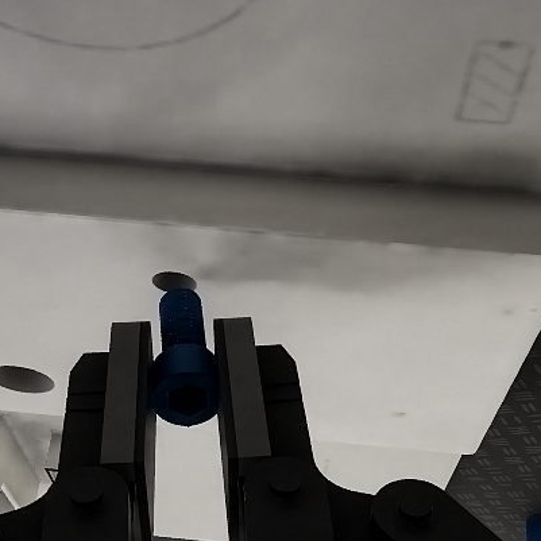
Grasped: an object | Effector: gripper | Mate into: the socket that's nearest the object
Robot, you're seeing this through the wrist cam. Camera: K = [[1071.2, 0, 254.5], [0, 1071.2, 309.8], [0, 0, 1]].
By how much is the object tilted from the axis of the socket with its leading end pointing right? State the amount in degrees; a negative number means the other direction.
-8
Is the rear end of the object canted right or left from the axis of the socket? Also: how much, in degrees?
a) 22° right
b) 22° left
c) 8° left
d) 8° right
d
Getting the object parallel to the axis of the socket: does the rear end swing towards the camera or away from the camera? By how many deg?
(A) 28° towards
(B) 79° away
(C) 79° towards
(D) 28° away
D
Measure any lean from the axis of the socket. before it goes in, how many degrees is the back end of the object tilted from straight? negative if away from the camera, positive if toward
+28°
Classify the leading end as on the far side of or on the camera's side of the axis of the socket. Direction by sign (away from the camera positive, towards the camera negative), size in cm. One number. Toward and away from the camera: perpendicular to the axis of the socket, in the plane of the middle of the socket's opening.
-0.5
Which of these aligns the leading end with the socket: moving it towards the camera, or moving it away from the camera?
Away
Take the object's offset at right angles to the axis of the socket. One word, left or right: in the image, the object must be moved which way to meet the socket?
left
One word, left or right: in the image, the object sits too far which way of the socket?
right
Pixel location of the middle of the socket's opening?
(174, 283)
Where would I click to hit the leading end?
(180, 303)
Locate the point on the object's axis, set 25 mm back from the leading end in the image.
(186, 386)
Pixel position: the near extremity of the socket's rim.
(176, 272)
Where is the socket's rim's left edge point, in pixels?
(152, 280)
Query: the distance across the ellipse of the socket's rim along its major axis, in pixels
44 px
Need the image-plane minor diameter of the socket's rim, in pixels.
21 px
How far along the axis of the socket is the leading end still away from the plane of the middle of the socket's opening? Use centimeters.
0.7 cm
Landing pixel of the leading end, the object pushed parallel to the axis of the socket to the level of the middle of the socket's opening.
(184, 273)
